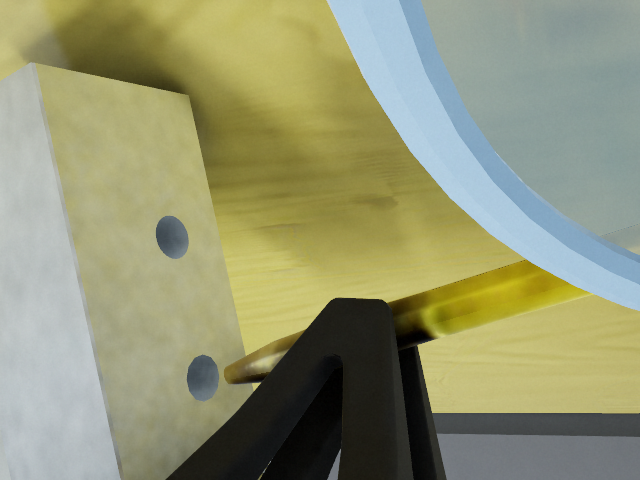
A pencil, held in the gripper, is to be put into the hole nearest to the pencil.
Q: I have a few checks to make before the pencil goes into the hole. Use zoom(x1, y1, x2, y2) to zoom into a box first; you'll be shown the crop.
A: zoom(90, 280, 290, 480)
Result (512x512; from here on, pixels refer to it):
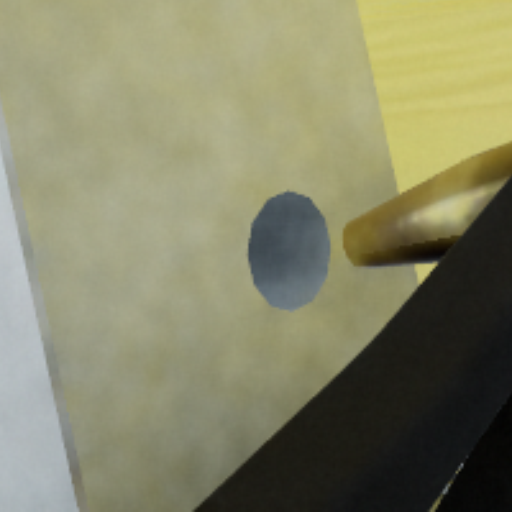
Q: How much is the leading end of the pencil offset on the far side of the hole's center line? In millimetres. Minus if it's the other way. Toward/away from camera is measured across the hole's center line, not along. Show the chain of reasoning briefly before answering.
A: Leading end at (358, 244), hole at (290, 250)
Gap along the axis ≈ 12.7 mm
Pushed straight in, it lands at (264, 253)
Its miss has a component of 26.1 px nearer to the camera
Scale that way ≈ 6.71 px/mm
Offset = 26.1 / 6.71 = 3.9 mm
Final answer: -3.9
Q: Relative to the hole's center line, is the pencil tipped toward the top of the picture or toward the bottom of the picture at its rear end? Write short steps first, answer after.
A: Leading end at (358, 244)
10 mm back along its center line: (440, 219)
If it were straight, that would be at (438, 236)
The difference has a component of 16.7 px toward the top of the picture
At about 10.6 px/mm, that's 16.7 / 10.6 = 1.6 mm
Its rear end leans asin(1.6 / 10) = 9° that way, so its leading end points toward the bottom of the picture
Final answer: Up
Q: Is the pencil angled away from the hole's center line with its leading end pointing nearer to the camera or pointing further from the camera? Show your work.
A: If it were straight, the pencil would be seen about 50° from end-on
It's seen about 54° from end-on
Its rear end leans 54 - 50 = 4° further from the camera, so its leading end points nearer to the camera
Final answer: Nearer
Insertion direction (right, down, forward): [-0.85, 0.20, 0.48]
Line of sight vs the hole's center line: 47°
